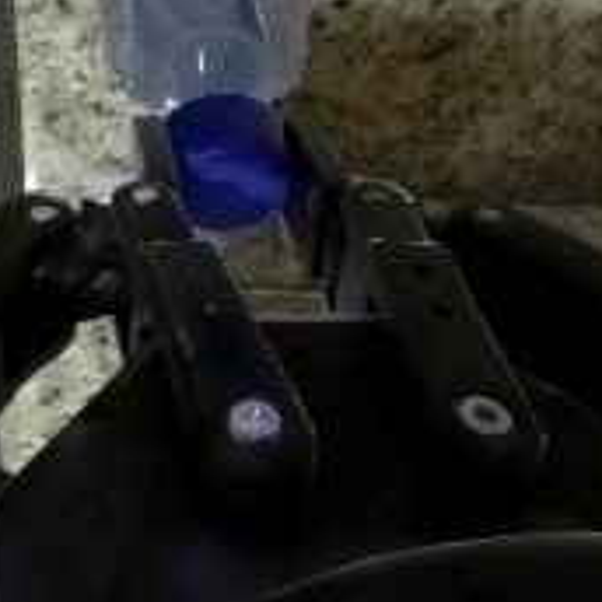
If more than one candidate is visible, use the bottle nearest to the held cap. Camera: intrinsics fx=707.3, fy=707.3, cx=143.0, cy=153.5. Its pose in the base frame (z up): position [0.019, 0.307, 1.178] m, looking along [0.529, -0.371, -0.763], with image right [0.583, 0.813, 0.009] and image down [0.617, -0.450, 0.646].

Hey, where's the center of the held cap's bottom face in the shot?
(217, 141)

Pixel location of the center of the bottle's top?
(221, 110)

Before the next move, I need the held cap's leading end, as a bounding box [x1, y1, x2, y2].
[155, 92, 280, 184]

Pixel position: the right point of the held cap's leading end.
(281, 130)

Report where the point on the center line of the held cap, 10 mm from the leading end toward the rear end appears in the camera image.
(222, 169)

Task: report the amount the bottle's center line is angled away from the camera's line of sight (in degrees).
37°

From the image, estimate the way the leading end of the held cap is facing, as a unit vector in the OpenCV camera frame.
[-0.04, -0.69, 0.72]

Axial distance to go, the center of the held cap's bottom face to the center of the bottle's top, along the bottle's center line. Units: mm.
11.8 mm

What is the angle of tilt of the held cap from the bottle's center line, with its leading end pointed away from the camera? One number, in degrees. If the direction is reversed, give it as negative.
-4

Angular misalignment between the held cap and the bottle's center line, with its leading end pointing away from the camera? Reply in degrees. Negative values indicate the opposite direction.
-4

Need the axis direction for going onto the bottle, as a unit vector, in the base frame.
[0.00, 0.00, -1.00]

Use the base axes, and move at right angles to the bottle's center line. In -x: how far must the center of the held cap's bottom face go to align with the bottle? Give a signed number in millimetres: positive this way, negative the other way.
-0.8

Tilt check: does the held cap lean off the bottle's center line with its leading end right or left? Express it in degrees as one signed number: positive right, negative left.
-1

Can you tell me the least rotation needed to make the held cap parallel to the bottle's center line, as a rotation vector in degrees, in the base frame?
[-1, -4, 0]

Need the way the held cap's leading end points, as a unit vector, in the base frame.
[-0.07, 0.01, -1.00]

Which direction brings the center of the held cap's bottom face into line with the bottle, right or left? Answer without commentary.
Right

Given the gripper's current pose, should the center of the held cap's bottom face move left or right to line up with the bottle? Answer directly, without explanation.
Right
